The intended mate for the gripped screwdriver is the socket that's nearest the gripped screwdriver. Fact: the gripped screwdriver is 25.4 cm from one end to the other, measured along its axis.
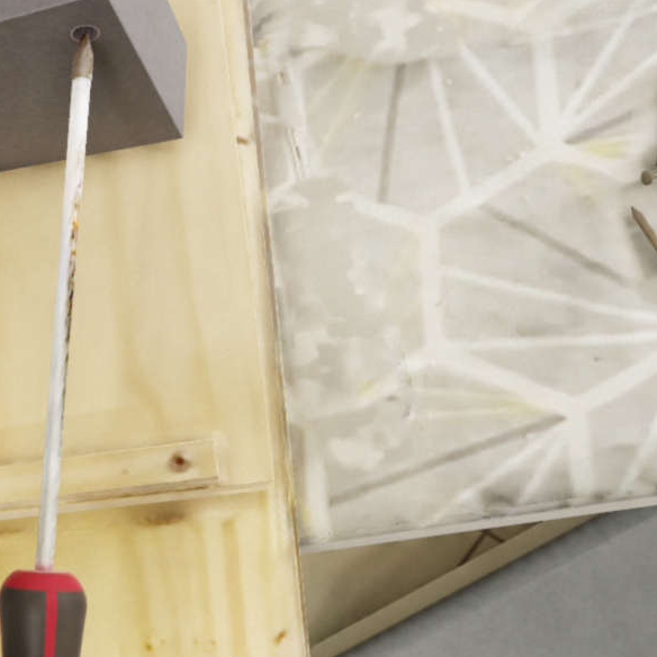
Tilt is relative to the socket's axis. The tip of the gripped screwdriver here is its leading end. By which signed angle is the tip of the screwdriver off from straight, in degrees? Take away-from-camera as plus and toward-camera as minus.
-4°
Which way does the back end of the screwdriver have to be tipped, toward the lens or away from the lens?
Toward the lens
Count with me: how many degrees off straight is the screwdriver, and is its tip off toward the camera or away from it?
4 degrees, toward the camera.
